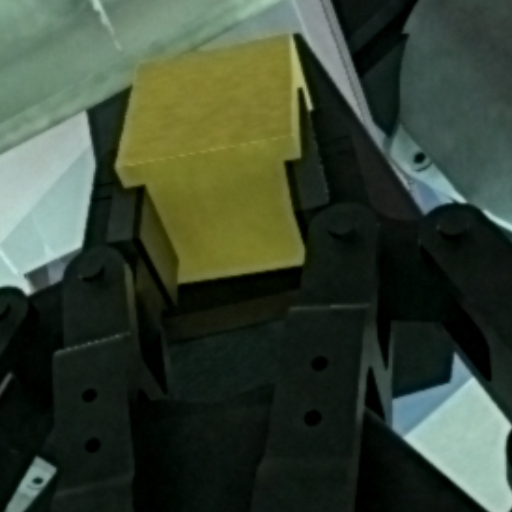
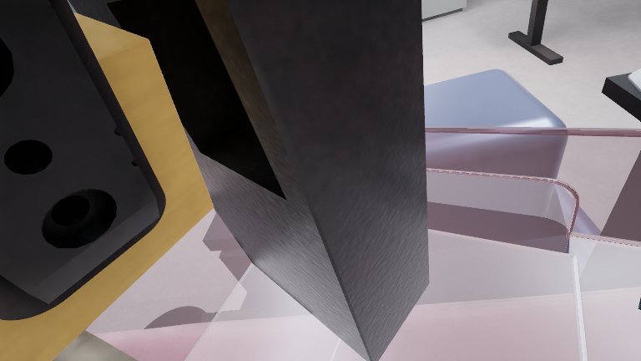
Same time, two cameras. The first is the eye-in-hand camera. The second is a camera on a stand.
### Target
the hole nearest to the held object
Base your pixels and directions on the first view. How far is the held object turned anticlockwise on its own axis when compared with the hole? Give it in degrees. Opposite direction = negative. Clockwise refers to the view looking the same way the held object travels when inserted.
-17

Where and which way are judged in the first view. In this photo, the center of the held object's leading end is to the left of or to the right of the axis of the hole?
Right

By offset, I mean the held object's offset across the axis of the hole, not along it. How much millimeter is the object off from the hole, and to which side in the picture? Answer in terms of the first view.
7 mm to the right

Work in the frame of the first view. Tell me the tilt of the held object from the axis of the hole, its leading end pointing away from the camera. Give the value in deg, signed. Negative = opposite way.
4

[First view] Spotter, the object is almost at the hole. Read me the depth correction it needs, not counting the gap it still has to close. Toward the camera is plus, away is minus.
-2 mm

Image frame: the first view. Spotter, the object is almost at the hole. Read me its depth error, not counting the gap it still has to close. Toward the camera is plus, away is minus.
+2 mm

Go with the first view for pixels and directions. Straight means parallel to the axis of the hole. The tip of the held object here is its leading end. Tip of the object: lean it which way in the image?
Left

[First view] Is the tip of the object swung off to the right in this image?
Yes.
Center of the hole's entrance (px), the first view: (223, 249)
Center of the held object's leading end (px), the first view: (251, 215)
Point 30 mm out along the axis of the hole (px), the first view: (211, 146)
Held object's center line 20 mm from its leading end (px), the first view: (227, 151)
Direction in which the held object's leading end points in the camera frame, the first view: [0.24, 0.77, 0.59]
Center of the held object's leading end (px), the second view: (123, 111)
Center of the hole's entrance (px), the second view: (196, 102)
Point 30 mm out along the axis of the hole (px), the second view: (30, 199)
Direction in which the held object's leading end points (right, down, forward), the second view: [0.51, -0.63, 0.59]
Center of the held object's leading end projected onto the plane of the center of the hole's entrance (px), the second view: (174, 84)
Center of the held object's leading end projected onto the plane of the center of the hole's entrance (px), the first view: (254, 251)

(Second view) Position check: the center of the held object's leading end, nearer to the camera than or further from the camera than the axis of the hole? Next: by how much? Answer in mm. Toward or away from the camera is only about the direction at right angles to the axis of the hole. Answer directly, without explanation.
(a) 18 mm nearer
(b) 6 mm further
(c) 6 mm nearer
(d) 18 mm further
b

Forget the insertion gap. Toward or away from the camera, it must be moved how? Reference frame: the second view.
Toward the camera
